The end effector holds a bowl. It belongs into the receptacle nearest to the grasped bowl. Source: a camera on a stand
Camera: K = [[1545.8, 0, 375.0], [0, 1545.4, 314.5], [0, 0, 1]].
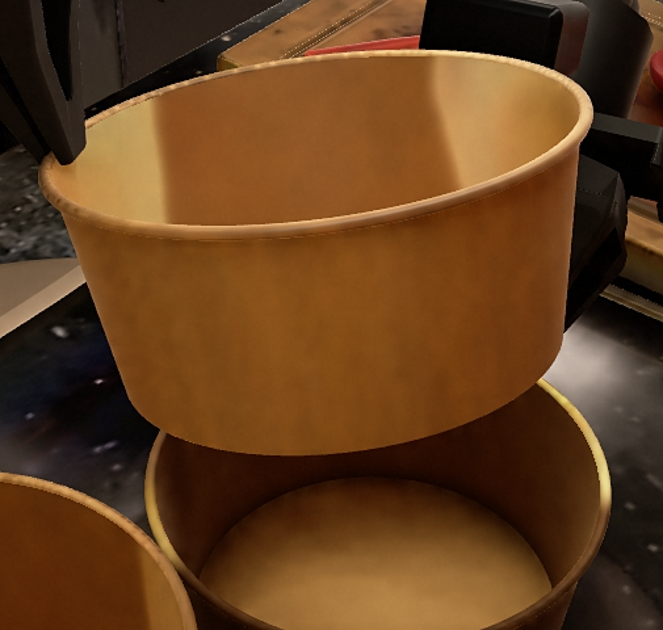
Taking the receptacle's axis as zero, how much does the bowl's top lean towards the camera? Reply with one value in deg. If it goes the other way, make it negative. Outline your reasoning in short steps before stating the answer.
If it were straight, the bowl would be seen about 51° from end-on
It's seen about 65° from end-on
Its top leans 65 - 51 = 14° farther from the camera, so its leading end points closer to the camera
Answer: -14

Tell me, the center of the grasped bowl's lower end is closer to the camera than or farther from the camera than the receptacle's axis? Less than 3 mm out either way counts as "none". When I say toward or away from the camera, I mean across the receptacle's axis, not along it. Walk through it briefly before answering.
Leading end at (343, 346), receptacle at (378, 470)
Gap along the axis ≈ 60.9 mm
Pushed straight in, it lands at (342, 505)
Its miss has a component of 35.6 px closer to the camera
Scale that way ≈ 2.34 px/mm
Offset = 35.6 / 2.34 = 15.2 mm
Answer: Closer

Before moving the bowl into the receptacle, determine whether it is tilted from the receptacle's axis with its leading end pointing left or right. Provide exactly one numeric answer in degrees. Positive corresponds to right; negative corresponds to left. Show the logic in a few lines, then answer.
Leading end at (343, 346)
50 mm back along its center line: (320, 173)
If it were straight, that would be at (344, 192)
The difference has a component of 25.7 px left
At about 3.91 px/mm, that's 25.7 / 3.91 = 6.6 mm
Its top leans asin(6.6 / 50) = 8° that way, so its leading end points right
Answer: +8

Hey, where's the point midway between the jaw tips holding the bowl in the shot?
(66, 160)

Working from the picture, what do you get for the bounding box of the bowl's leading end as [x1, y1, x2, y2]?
[124, 260, 563, 457]

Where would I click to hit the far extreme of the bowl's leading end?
(353, 261)

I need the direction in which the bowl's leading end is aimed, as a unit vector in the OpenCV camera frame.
[0.11, 0.90, 0.41]
